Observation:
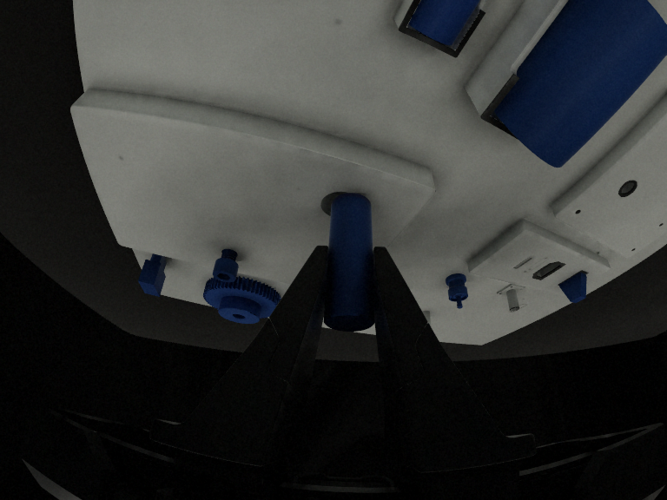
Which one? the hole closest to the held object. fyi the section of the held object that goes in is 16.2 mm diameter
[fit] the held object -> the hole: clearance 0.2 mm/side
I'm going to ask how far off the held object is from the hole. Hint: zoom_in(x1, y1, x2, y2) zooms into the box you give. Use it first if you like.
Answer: zoom_in(220, 140, 460, 380)
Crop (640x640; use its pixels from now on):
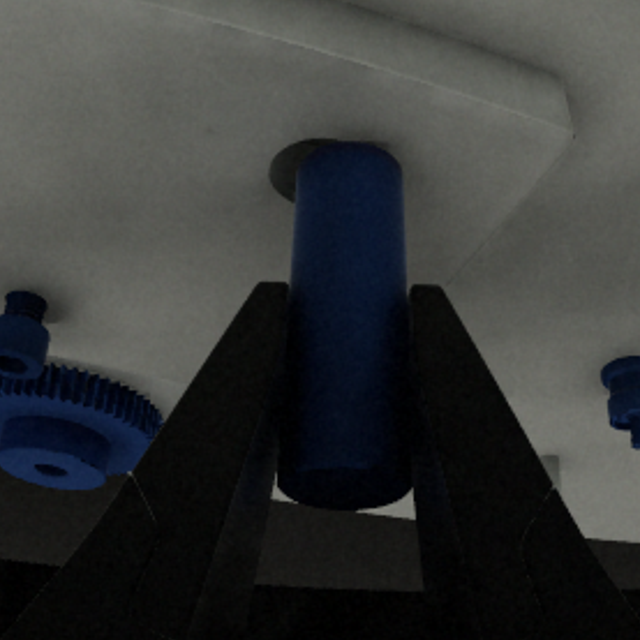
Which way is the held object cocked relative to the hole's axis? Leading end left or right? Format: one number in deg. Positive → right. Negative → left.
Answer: 0
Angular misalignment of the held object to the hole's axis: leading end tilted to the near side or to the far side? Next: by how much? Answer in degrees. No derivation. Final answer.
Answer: far side, 1°
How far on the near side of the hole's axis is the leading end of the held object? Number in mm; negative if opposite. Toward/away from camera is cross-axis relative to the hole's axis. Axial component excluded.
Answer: 2.3
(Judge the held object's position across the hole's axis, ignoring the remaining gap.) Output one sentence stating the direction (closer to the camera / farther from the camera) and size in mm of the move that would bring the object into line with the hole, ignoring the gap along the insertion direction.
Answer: Move it 2.3 mm farther from the camera.
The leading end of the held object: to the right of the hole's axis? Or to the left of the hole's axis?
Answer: right
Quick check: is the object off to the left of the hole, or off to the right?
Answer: It's off to the right.
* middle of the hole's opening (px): [323, 176]
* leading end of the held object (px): [349, 175]
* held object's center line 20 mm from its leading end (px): [348, 285]
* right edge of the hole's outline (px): [378, 178]
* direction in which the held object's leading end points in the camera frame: [0.04, -0.83, 0.55]
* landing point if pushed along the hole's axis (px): [350, 167]
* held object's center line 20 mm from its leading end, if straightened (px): [347, 286]
